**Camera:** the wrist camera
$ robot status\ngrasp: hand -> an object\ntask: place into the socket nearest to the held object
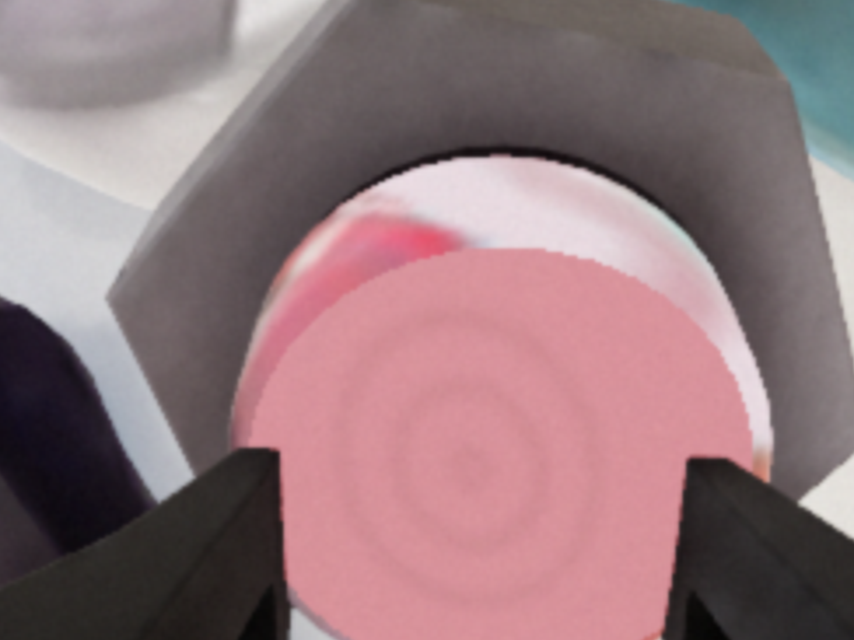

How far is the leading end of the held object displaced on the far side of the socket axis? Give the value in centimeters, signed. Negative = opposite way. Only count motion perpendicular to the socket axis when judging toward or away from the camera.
-0.24

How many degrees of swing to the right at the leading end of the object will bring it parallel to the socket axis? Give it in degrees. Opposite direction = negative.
1

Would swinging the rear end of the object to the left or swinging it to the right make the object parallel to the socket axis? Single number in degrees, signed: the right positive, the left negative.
-1
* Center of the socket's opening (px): x=499, y=370
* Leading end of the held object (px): x=495, y=383
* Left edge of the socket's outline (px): x=266, y=377
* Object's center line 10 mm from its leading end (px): x=498, y=436
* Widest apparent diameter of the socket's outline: 468 px
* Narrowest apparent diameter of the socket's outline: 414 px
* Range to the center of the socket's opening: 13.8 cm
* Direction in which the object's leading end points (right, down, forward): [0.07, -0.54, 0.84]
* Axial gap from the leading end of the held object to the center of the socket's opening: 0.73 cm
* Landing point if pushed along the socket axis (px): x=495, y=349
